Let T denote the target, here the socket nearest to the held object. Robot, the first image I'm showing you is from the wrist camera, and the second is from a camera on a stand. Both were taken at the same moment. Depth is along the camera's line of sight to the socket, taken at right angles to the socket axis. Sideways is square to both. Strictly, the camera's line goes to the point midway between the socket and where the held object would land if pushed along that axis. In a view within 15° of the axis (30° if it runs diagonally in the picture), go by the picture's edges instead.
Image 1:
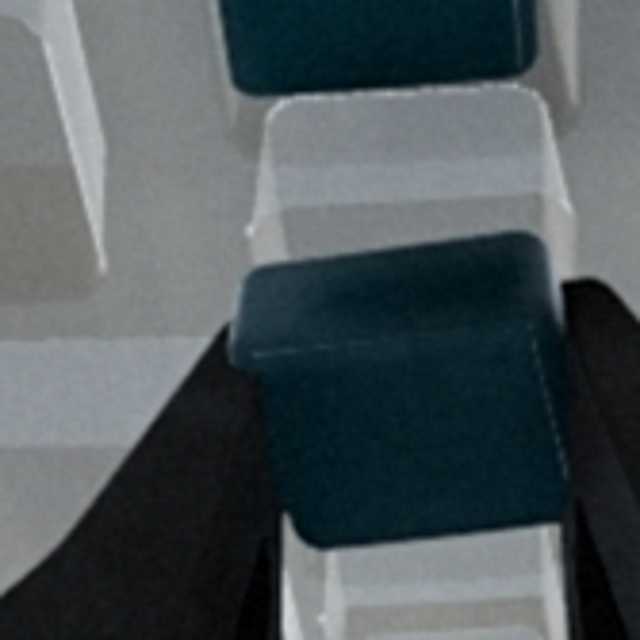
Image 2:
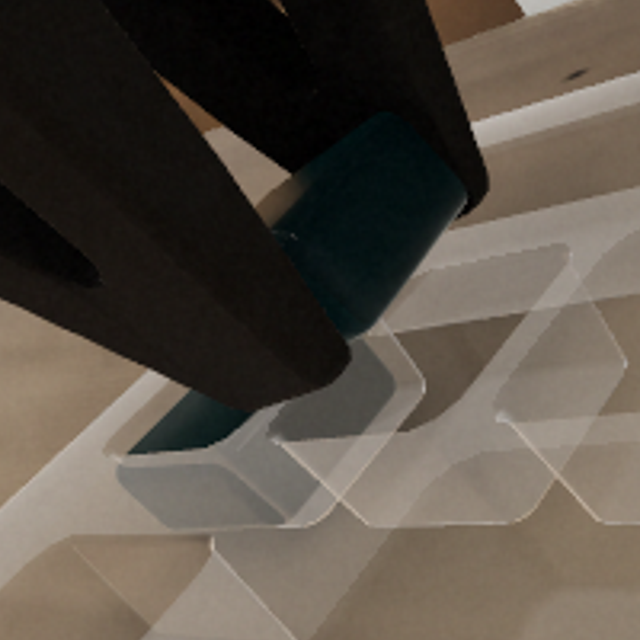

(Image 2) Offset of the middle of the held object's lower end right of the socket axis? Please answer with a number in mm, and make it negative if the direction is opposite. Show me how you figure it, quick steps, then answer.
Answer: Leading end at (361, 297), socket at (419, 340)
Gap along the axis ≈ 5.1 mm
Pushed straight in, it lands at (398, 343)
Its miss has a component of 17.9 px left
Scale that way ≈ 12.15 px/mm
Offset = 17.9 / 12.15 = 1.5 mm
Final answer: -1.5
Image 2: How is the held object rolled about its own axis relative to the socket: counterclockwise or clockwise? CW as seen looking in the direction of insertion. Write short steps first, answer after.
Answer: Across its leading end, its midline runs from (297, 380) to (416, 227)
Matched to the socket, that would run from (287, 385) to (426, 221)
So it's rolled about 9° counterclockwise
Final answer: Counterclockwise
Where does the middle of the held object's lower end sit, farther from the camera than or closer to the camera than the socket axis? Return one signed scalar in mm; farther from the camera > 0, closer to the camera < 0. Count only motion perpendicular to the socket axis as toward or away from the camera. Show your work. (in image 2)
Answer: Image 2: leading end at (361, 297), socket at (419, 340)
Image 1: leading end at (419, 346), socket at (417, 312)
Let g be the gap along the axis, d the offset away from image 2's camera, and s the offset to the right in image 2
s ≈ -1.5 mm
In image 2 it looks 5.6 mm out along the axis: 0.93 g + 0.35 d = 5.6
In image 1 it looks 2.3 mm out along the axis: 0.78 g - 0.53 d + 0.33 s = 2.3
Solving: g = 5.2 mm, d = 2.3 mm
Final answer: +2.3
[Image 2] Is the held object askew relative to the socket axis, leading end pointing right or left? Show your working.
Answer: Leading end at (361, 297)
10 mm back along its center line: (267, 209)
If it were straight, that would be at (283, 200)
The difference has a component of 17.8 px left
At about 13.14 px/mm, that's 17.8 / 13.14 = 1.4 mm
Its back end leans asin(1.4 / 10) = 8° that way, so its leading end points right
Final answer: Right
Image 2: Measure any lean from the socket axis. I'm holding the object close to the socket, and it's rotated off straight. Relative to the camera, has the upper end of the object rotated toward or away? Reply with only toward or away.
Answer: away
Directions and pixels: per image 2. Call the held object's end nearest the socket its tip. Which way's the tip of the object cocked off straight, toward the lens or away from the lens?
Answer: Toward
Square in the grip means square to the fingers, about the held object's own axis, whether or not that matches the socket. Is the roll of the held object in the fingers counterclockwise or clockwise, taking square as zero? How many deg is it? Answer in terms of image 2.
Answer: Counterclockwise, 11°
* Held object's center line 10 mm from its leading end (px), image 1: (416, 451)
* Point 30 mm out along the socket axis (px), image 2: (167, 23)
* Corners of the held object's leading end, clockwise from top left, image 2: (351, 267), (489, 182), (375, 337), (229, 418)
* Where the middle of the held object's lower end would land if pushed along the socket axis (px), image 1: (415, 288)
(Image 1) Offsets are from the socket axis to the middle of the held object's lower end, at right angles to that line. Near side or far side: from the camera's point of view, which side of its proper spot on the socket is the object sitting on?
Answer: Near side
